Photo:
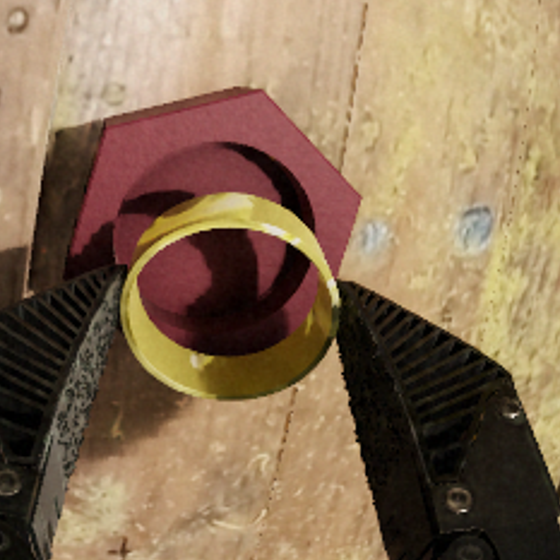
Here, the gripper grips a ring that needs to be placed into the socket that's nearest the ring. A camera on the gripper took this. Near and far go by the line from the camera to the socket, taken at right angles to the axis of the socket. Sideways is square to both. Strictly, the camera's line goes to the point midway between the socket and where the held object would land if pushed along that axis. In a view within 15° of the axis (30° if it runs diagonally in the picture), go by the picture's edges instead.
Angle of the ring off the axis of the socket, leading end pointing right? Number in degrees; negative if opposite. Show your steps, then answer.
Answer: Leading end at (228, 281)
20 mm back along its center line: (230, 317)
If it were straight, that would be at (244, 308)
The difference has a component of 17.4 px left
At about 4.25 px/mm, that's 17.4 / 4.25 = 4.1 mm
Its tail end leans asin(4.1 / 20) = 12° that way, so its leading end points right
Answer: 12
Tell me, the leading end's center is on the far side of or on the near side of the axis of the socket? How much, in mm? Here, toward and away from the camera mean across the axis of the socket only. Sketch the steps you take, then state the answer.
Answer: Leading end at (228, 281), socket at (217, 241)
Gap along the axis ≈ 10.1 mm
Pushed straight in, it lands at (220, 270)
Its miss has a component of 26.8 px to the far side
Scale that way ≈ 3.36 px/mm
Offset = 26.8 / 3.36 = 8.0 mm
Answer: Far side, 8.0 mm
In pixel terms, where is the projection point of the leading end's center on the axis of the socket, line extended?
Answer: (224, 251)
